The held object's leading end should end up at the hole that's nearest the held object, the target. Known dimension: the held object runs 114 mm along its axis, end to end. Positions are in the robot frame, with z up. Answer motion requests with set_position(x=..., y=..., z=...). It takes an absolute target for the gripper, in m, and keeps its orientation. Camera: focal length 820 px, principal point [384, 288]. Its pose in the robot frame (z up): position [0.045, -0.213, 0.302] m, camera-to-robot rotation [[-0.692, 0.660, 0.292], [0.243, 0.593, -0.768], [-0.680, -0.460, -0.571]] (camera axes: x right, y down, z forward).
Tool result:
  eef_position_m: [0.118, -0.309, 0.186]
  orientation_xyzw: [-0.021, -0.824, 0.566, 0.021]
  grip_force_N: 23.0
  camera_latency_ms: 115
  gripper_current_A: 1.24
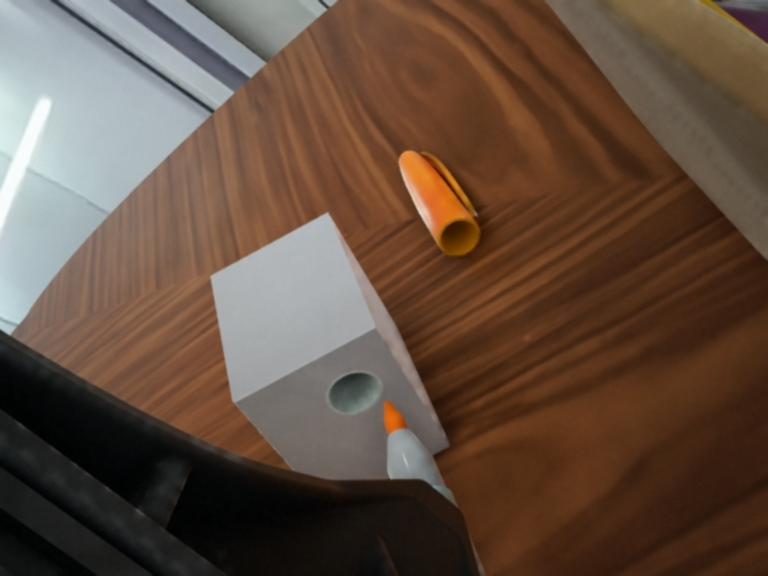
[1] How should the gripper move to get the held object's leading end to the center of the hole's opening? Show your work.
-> Now at [0.118, -0.309, 0.186]
Move by [0.005, -0.005, 0.004]
x: 0.118 + 0.005 = 0.123
y: -0.309 - 0.005 = -0.314
z: 0.186 + 0.004 = 0.190
Answer: set_position(x=0.123, y=-0.314, z=0.190)

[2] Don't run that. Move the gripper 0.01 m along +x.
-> set_position(x=0.128, y=-0.309, z=0.186)
